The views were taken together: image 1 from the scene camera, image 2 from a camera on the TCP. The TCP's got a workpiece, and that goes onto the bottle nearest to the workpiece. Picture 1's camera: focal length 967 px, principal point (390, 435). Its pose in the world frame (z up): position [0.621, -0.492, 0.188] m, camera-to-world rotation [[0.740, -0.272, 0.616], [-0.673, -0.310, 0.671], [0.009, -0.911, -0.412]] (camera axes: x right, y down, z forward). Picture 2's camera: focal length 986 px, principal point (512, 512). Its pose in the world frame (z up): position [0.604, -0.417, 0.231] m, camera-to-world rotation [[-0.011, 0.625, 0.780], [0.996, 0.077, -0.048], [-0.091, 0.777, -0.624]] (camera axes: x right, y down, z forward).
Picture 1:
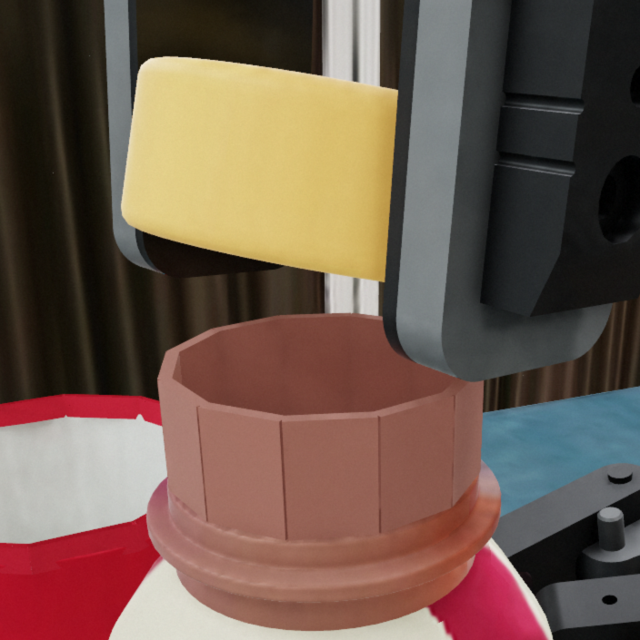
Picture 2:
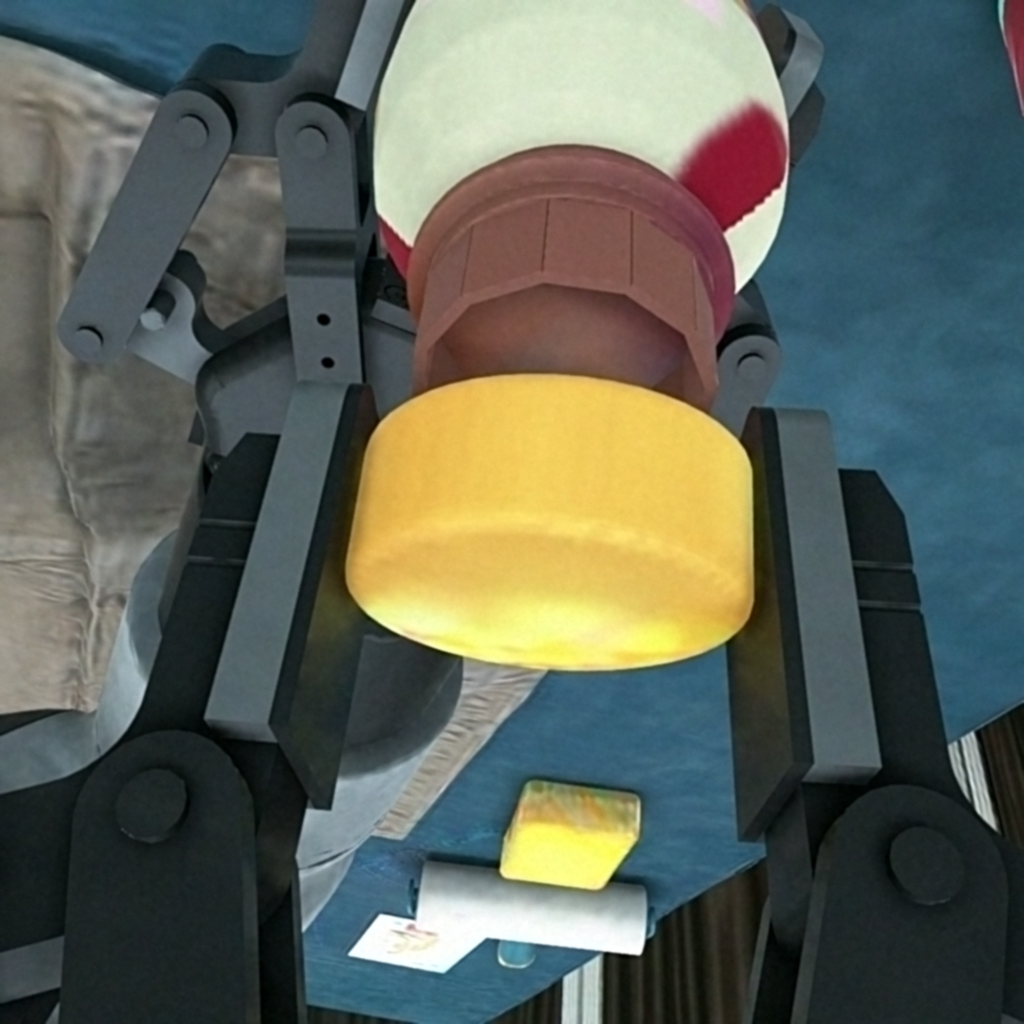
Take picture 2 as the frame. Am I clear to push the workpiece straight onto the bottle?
Not yet. Tilt the workpiece's back end 14 degrees toward the camera, pivoting on its leading end. Shift the workpiece 0.5 mm left. Then slide it straight on.
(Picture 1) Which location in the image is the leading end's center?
(314, 263)
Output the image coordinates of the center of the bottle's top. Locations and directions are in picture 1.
(322, 356)
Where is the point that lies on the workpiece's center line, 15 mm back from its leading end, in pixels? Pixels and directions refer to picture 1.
(340, 107)
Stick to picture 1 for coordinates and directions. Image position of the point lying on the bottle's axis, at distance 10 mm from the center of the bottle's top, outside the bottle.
(320, 261)
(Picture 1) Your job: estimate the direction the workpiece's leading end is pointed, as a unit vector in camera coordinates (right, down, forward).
[-0.18, 0.95, 0.24]
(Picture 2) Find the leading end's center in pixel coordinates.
(560, 463)
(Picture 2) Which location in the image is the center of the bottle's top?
(561, 399)
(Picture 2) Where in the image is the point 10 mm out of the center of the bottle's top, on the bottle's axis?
(555, 468)
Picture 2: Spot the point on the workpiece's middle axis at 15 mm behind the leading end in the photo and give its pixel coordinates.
(551, 602)
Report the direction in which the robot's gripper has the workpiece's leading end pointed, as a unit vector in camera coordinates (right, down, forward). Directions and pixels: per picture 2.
[0.08, -0.91, 0.42]
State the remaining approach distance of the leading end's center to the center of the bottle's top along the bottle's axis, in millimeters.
9.7 mm
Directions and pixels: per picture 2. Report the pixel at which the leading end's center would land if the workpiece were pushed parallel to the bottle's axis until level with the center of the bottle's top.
(565, 396)
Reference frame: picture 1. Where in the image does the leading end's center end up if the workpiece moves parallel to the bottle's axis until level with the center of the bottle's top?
(316, 356)
